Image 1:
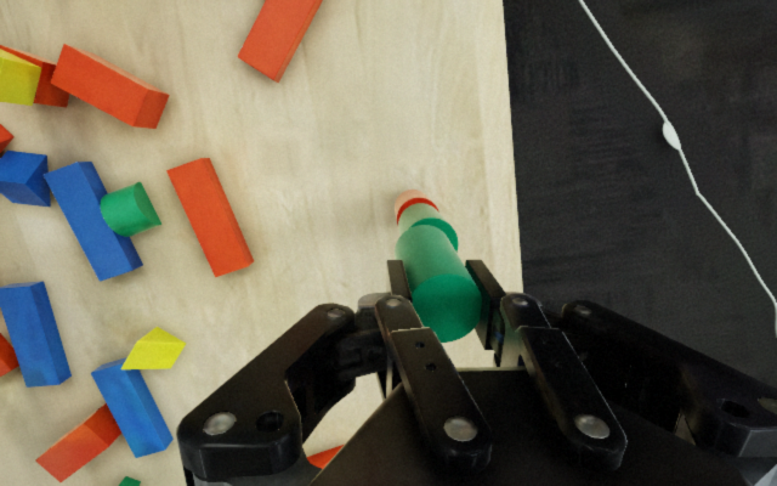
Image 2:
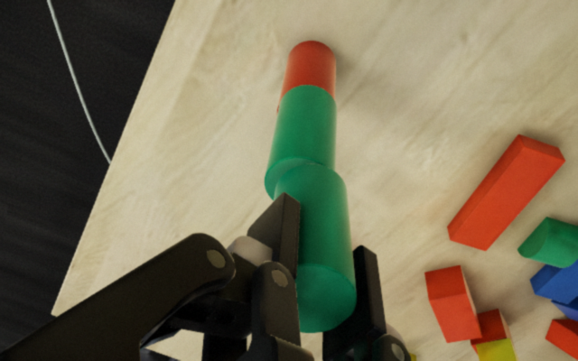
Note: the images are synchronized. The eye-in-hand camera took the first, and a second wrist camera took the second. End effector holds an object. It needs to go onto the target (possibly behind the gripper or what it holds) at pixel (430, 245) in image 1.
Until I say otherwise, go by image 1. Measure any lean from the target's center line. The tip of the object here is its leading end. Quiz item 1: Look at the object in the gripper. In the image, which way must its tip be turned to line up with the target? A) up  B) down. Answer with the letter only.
B
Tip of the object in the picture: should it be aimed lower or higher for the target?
lower
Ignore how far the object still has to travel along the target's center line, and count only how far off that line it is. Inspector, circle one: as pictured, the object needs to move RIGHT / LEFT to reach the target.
Right
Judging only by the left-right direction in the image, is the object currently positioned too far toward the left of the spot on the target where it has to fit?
Yes
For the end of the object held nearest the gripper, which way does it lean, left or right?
right
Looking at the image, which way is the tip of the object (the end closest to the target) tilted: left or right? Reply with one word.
left
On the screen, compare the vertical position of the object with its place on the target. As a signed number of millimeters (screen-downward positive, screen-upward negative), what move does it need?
-2.3 mm
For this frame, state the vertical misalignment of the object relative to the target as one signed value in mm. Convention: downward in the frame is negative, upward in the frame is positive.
-2.3 mm
